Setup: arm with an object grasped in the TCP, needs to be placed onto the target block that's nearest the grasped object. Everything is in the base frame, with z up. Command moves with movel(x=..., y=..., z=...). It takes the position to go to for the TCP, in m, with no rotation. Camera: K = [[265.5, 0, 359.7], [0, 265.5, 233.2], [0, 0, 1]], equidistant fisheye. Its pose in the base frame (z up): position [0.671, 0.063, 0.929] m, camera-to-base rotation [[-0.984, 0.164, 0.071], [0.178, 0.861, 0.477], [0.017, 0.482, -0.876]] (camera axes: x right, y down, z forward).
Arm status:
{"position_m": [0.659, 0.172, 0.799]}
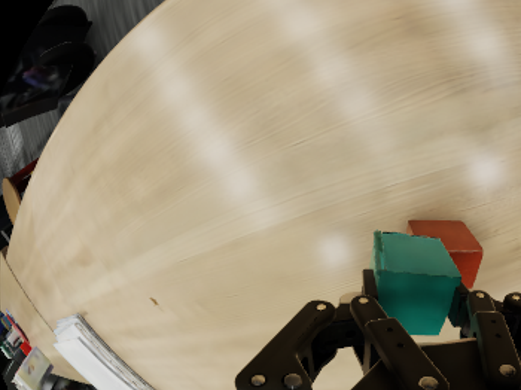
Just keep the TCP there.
movel(x=0.659, y=0.172, z=0.799)
